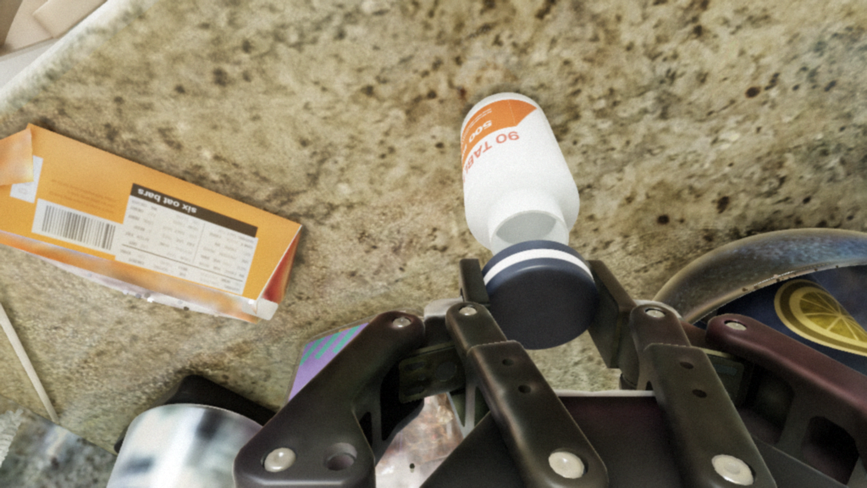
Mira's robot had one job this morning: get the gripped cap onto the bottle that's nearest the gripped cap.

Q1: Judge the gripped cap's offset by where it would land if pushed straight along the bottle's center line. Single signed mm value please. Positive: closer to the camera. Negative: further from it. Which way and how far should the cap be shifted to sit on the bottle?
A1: -2.7
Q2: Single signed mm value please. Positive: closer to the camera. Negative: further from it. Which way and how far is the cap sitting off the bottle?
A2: 2.7
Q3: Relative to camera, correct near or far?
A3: Far
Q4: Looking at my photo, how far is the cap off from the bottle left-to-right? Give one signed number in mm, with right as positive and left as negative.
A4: -2.1 mm
